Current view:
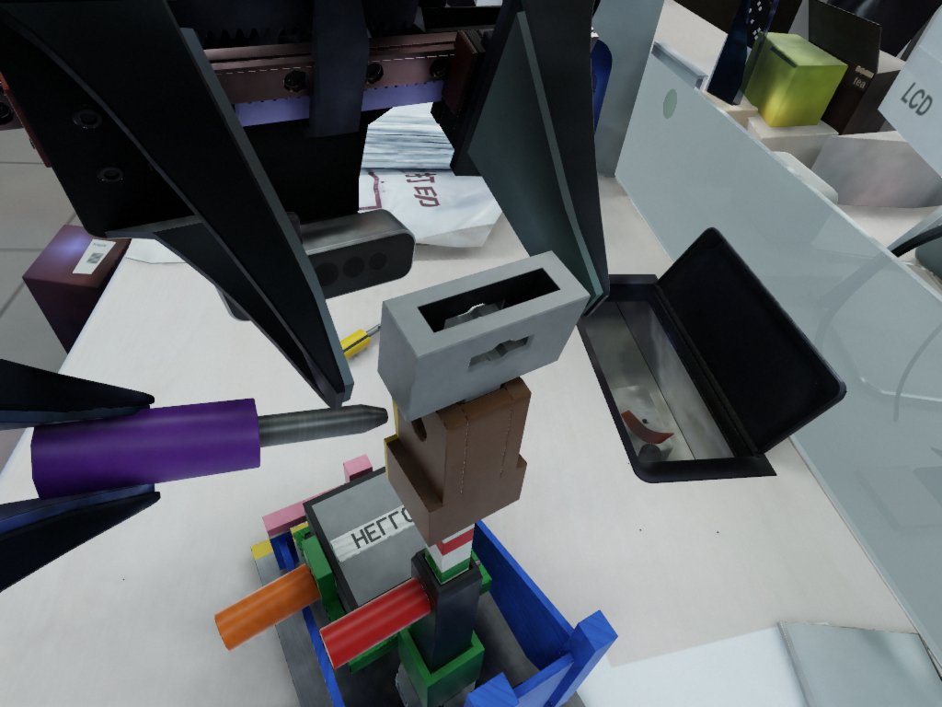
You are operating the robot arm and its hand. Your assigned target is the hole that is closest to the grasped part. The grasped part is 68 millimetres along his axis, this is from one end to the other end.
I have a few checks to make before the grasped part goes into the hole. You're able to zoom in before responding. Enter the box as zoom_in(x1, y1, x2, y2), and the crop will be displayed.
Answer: zoom_in(250, 290, 480, 520)
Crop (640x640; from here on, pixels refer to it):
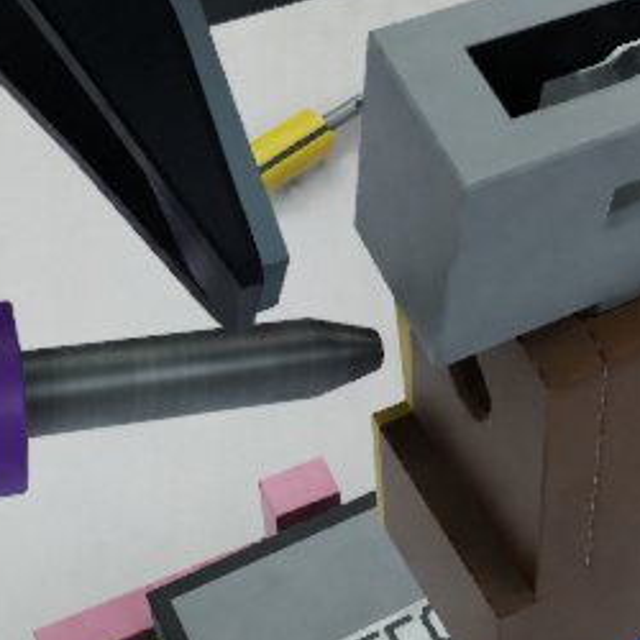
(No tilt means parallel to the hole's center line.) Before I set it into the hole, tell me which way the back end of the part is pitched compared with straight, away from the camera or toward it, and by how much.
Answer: Toward the camera by 4°
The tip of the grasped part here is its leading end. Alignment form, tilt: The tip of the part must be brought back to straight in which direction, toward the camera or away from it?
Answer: The tip must be brought back 4° toward the camera.
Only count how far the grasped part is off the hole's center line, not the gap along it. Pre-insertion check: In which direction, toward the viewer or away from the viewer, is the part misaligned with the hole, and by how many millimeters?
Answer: Toward the viewer, 2.9 mm
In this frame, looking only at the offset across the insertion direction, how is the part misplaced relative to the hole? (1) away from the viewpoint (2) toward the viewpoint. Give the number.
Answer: 2
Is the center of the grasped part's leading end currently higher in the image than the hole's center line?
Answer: yes
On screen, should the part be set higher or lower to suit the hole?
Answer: lower
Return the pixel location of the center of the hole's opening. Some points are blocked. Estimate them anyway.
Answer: (467, 376)
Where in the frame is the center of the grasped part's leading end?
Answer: (378, 349)
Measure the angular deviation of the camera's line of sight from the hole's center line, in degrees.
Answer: 72 degrees
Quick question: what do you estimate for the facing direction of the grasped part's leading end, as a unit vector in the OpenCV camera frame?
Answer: [0.89, -0.07, 0.46]
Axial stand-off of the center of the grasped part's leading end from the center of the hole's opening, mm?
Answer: 7.6 mm
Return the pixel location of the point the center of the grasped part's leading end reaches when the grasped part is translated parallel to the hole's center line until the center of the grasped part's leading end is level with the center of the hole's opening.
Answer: (455, 318)
